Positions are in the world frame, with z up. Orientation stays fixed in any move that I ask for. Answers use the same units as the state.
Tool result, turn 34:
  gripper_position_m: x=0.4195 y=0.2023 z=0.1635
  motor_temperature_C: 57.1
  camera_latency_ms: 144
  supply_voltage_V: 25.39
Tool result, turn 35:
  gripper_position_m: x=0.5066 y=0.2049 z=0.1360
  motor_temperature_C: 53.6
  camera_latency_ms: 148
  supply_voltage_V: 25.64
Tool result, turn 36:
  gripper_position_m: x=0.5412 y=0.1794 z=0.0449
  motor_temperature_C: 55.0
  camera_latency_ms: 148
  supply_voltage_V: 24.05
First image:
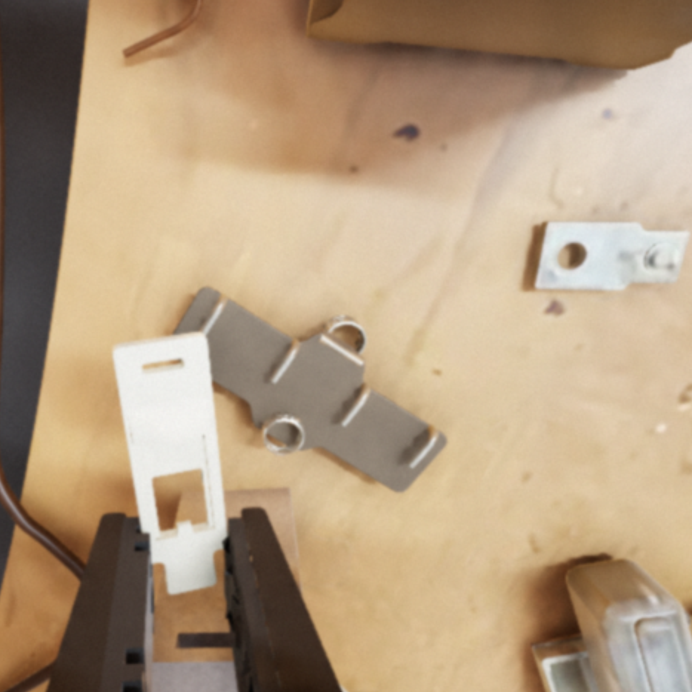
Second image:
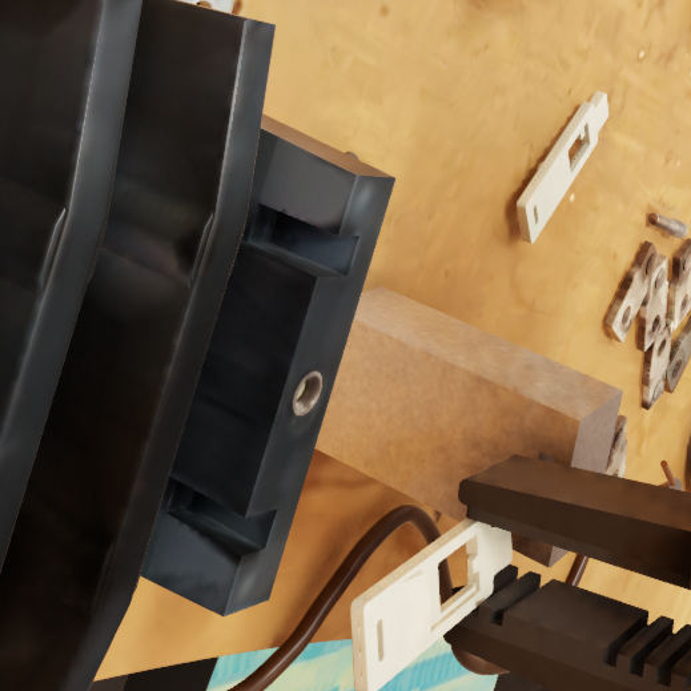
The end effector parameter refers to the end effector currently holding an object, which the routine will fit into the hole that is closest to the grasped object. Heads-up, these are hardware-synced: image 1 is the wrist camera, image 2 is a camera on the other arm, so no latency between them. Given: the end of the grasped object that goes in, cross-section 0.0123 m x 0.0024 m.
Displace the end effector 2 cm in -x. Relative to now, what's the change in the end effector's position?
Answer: x=-0.0200 y=0.0000 z=0.0000
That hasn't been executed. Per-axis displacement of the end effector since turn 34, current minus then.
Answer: x=0.1217 y=-0.0229 z=-0.1186
